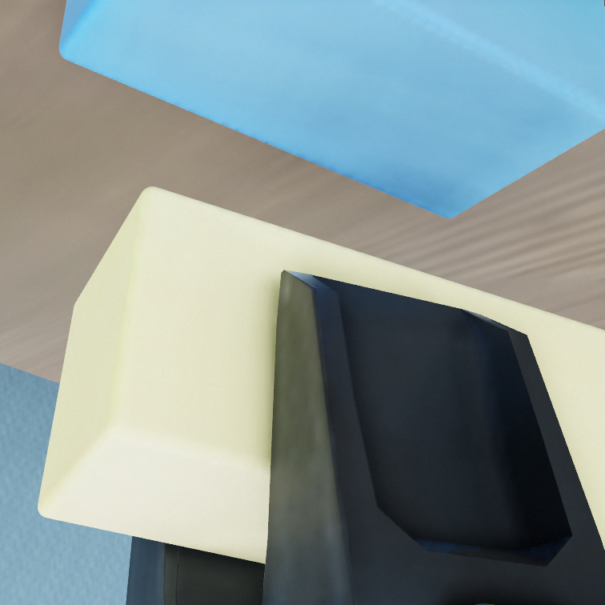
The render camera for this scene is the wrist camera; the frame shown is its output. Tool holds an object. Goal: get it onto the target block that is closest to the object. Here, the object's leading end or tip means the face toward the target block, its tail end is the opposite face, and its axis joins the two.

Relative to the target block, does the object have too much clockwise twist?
No.
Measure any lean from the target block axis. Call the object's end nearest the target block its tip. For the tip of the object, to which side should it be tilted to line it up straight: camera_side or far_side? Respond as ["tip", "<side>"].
["tip", "camera_side"]
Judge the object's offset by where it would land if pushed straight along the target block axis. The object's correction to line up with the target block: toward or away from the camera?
Toward
